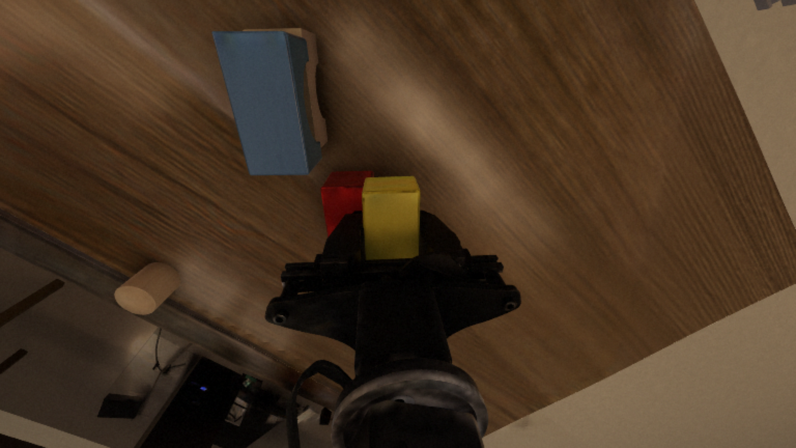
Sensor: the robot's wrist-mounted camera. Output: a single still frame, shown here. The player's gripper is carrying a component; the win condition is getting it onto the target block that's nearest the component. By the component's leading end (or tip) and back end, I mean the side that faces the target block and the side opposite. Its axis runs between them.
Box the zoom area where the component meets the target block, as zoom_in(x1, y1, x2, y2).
zoom_in(240, 90, 500, 350)
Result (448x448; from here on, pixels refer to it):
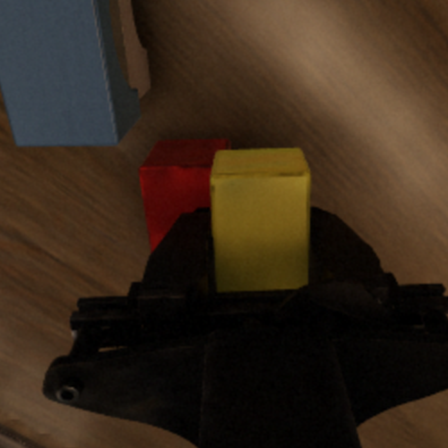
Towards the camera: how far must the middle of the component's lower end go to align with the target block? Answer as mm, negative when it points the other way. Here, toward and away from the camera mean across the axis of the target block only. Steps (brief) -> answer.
Leading end at x=259, y=230, target block at x=188, y=241
Gap along the axis ≈ 7.4 mm
Pushed straight on, it lands at x=259, y=221
Its miss has a component of 31.9 px closer to the camera
Scale that way ≈ 2.33 px/mm
Offset = 31.9 / 2.33 = 13.7 mm
Final answer: -13.7
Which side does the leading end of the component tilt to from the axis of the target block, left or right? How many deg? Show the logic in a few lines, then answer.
Leading end at x=259, y=230
20 mm back along its center line: x=261, y=254
If it were straight, that would be at x=257, y=259
The difference has a component of 2.8 px right
At about 3.09 px/mm, that's 2.8 / 3.09 = 0.9 mm
Its back end leans asin(0.9 / 20) = 3° that way, so its leading end points left
Final answer: Left, 3 degrees
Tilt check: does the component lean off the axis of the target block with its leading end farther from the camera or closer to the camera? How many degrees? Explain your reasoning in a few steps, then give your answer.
If it were straight, the component would be seen about 28° from end-on
It's seen about 23° from end-on
Its back end leans 28 - 23 = 5° closer to the camera, so its leading end points farther from the camera
Final answer: Farther, 5 degrees
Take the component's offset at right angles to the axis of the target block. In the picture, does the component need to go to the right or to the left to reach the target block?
It needs to go to the left.
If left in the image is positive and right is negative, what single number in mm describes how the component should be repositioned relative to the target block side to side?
+24.8 mm
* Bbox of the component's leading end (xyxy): [213, 147, 302, 304]
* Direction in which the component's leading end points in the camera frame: [-0.07, -0.39, 0.92]
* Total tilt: 6 degrees
